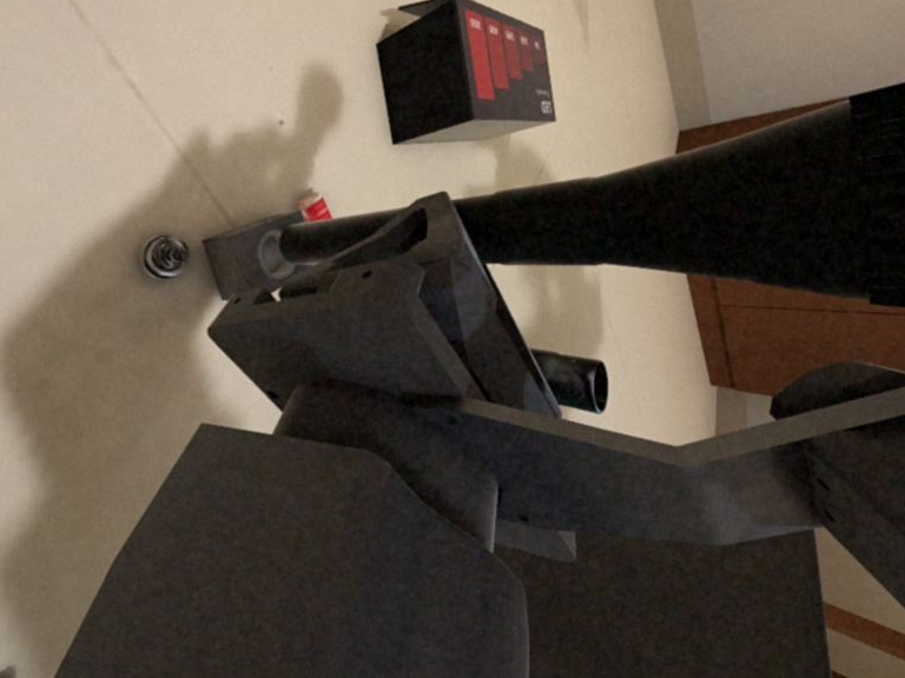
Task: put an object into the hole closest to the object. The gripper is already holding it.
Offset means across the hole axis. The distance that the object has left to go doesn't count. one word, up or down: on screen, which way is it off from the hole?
up
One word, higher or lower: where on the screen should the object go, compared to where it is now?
lower
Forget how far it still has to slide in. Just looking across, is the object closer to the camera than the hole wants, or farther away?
farther away
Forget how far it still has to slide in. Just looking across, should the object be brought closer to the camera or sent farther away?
closer
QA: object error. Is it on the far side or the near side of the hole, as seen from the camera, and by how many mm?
Far side, 12 mm
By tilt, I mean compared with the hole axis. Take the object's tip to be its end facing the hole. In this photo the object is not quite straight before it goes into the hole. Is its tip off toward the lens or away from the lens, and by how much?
Away from the lens, 3.8°
